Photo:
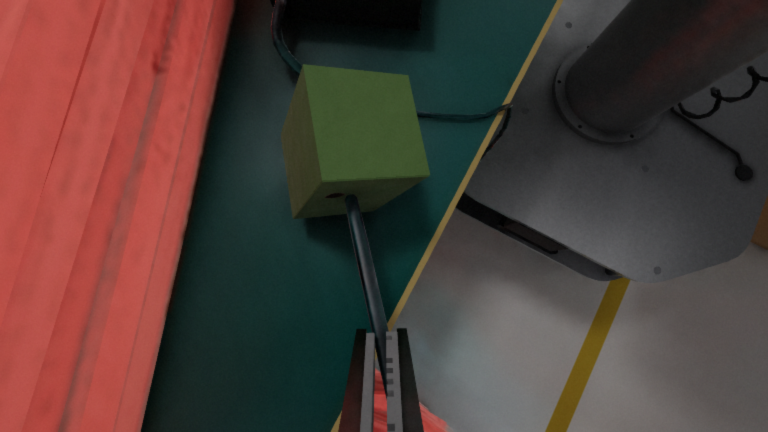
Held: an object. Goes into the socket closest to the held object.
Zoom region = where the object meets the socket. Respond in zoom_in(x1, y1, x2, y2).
zoom_in(320, 170, 430, 280)
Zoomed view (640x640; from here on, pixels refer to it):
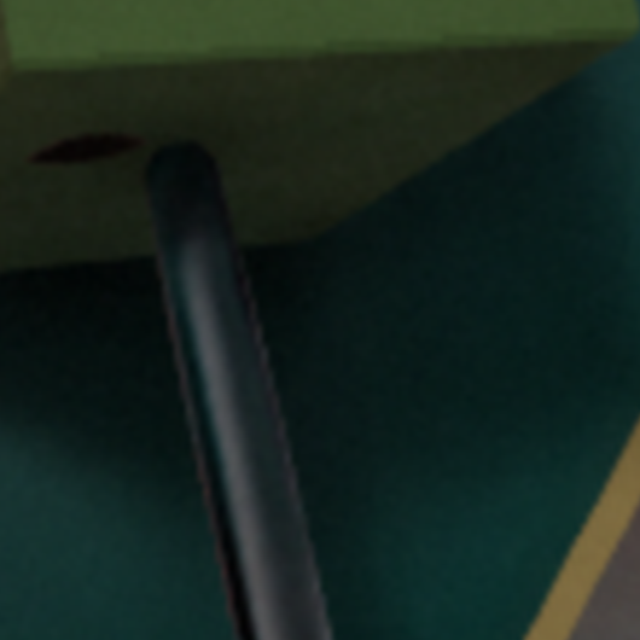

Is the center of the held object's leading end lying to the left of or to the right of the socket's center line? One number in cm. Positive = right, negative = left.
+0.63

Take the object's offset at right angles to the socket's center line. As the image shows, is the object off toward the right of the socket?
Yes

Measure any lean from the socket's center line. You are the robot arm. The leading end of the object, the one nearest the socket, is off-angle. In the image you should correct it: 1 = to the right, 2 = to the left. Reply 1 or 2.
1

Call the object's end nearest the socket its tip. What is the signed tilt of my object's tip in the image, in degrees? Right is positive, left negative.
-2°

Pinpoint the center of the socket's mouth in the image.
(86, 150)

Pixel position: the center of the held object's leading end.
(176, 150)

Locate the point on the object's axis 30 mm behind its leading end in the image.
(267, 559)

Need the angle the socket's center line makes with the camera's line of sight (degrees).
76°

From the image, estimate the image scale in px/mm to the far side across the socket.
3.5

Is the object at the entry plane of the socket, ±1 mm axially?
Yes

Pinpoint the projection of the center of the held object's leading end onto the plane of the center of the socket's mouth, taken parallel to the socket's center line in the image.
(175, 142)

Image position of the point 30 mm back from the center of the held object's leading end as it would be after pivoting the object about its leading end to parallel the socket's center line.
(250, 564)

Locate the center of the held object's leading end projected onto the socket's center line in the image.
(87, 158)
